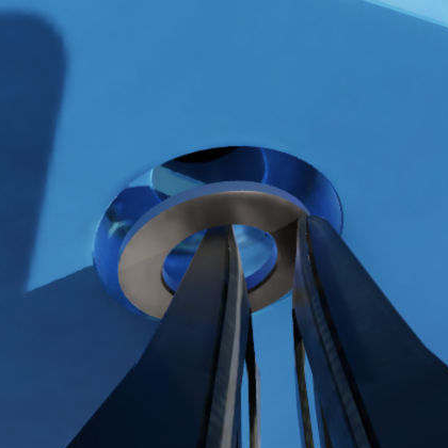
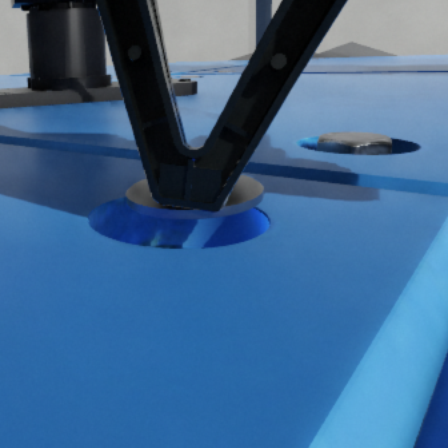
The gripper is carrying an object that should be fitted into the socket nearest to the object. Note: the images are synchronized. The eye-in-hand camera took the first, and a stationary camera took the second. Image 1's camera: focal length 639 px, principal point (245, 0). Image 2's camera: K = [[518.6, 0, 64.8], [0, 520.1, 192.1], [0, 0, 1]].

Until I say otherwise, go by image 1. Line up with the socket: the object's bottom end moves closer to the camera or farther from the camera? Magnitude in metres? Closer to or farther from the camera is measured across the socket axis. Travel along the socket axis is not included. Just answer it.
0.004 m farther
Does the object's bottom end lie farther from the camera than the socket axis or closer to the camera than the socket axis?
closer
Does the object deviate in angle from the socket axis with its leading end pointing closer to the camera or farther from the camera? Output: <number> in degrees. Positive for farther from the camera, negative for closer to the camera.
-3
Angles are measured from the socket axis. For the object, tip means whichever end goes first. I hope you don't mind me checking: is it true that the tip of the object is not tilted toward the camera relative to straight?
No
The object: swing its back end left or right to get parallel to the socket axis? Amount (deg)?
1° left
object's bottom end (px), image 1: (218, 250)
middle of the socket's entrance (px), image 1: (222, 243)
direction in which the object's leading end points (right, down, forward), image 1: [-0.19, -0.52, 0.83]
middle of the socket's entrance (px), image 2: (176, 216)
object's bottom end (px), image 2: (192, 198)
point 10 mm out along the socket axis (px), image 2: (176, 173)
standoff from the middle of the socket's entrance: 0.004 m
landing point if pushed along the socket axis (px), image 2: (192, 215)
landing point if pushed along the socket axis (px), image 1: (214, 228)
